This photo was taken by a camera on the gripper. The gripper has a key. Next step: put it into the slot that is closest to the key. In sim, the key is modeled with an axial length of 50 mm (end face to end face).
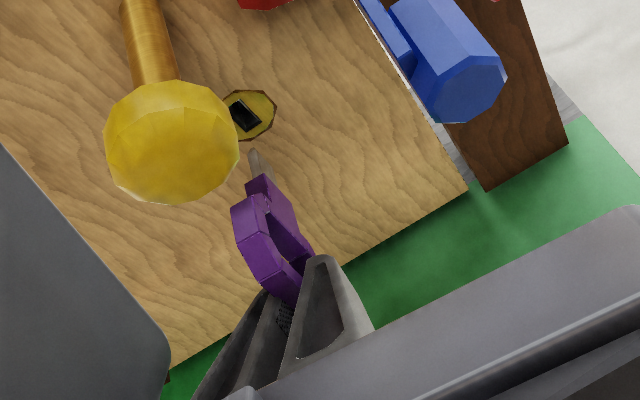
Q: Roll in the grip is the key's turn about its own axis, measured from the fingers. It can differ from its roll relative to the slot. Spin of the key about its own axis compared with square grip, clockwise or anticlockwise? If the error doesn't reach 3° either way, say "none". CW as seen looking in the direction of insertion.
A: none
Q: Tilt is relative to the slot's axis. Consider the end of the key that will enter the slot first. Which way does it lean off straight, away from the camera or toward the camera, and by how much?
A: Away from the camera, 6.1°
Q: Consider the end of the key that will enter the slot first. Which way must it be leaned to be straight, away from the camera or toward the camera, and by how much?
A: Toward the camera, 6.1°
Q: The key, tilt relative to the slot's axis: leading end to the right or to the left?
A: right
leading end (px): [258, 156]
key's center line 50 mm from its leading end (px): [295, 300]
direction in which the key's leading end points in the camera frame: [-0.23, -0.68, 0.70]
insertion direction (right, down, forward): [-0.31, -0.72, 0.62]
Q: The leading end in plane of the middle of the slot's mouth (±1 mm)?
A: no
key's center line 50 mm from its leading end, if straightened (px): [314, 308]
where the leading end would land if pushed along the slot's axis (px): [243, 115]
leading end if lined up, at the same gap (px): [257, 157]
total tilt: 7.2°
